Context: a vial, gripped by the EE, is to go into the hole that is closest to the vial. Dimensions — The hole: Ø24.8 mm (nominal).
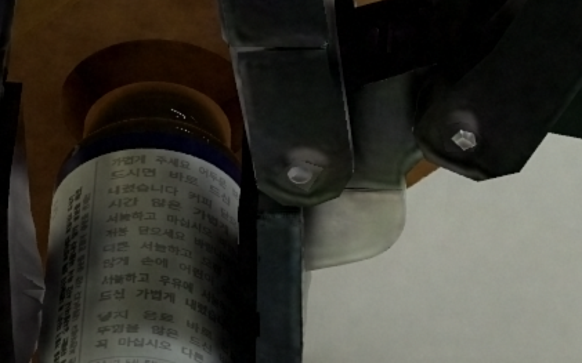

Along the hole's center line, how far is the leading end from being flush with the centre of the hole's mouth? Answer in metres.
0.0046 m

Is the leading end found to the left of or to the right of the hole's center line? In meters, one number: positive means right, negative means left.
0.0000

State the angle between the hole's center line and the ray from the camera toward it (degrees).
47°

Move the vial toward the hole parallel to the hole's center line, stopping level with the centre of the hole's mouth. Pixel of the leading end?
(159, 104)

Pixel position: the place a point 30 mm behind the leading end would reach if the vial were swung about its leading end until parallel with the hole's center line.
(141, 316)

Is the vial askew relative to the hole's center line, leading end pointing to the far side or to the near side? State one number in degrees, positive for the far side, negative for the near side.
0

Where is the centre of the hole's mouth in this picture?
(159, 107)

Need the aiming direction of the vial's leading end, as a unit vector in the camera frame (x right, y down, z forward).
[-0.02, -0.70, 0.71]

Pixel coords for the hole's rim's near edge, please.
(165, 39)

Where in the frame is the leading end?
(157, 131)

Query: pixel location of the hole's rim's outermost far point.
(153, 173)
